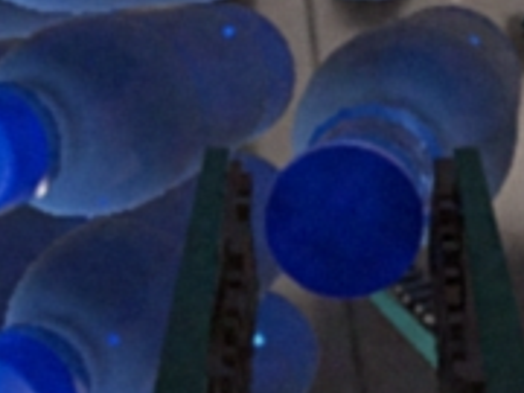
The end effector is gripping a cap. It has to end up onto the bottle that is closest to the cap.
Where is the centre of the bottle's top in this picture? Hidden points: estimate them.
(360, 193)

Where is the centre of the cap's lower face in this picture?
(344, 214)

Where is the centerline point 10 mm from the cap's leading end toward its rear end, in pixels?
(344, 221)

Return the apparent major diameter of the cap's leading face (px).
155

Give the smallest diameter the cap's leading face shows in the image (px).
149

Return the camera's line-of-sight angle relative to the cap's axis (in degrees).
7

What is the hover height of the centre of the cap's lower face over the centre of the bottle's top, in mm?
6.3

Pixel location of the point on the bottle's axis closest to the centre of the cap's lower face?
(354, 200)

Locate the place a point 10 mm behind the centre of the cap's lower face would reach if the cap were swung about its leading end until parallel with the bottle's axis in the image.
(333, 229)

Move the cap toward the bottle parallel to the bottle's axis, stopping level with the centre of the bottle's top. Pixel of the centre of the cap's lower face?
(350, 206)

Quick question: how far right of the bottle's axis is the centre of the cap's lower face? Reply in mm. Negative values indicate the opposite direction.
-1.9

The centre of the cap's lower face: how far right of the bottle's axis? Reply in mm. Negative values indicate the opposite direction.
-1.9

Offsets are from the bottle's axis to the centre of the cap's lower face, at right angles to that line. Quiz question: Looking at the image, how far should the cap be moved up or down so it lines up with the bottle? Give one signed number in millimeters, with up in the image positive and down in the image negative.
+2.8 mm

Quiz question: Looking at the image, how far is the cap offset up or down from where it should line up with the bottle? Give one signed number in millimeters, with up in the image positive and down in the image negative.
-2.8 mm

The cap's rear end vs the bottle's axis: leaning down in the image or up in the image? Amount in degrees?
9 degrees up

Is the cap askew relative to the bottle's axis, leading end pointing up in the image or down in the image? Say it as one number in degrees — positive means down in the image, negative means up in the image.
9

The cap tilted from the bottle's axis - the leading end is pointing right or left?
left

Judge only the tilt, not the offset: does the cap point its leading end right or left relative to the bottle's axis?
left
